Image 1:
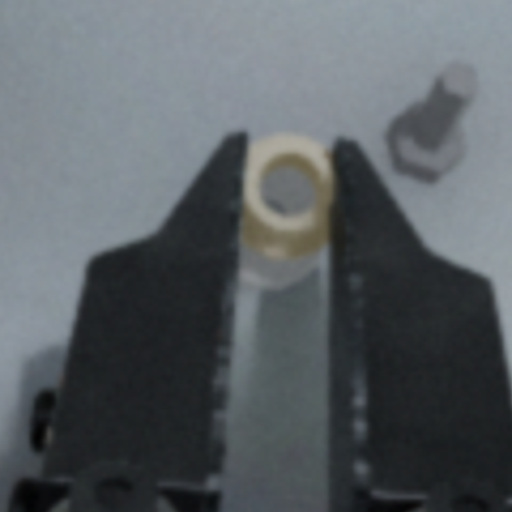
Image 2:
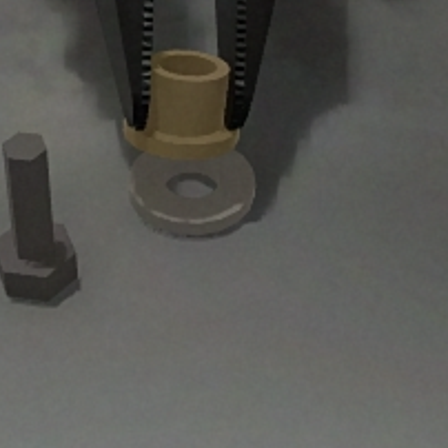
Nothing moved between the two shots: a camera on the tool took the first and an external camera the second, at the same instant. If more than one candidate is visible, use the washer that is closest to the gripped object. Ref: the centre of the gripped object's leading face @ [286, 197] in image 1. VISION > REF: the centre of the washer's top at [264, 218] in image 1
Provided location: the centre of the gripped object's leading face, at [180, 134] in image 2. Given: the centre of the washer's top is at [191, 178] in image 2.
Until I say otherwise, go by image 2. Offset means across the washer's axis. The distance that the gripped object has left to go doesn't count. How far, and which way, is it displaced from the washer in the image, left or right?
1.5 mm left
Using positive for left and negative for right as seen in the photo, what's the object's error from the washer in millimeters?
+1.5 mm
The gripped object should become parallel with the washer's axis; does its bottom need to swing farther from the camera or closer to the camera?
Farther
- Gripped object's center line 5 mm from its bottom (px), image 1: [288, 190]
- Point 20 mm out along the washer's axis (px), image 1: [291, 145]
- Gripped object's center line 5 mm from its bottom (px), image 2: [184, 96]
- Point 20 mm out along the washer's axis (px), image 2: [197, 46]
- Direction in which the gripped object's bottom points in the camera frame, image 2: [-0.18, 0.86, 0.48]
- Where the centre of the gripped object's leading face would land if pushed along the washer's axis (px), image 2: [179, 178]
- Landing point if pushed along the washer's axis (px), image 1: [276, 221]
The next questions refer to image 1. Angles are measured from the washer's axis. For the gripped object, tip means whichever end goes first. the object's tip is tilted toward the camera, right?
no
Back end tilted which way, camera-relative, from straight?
Toward the camera.
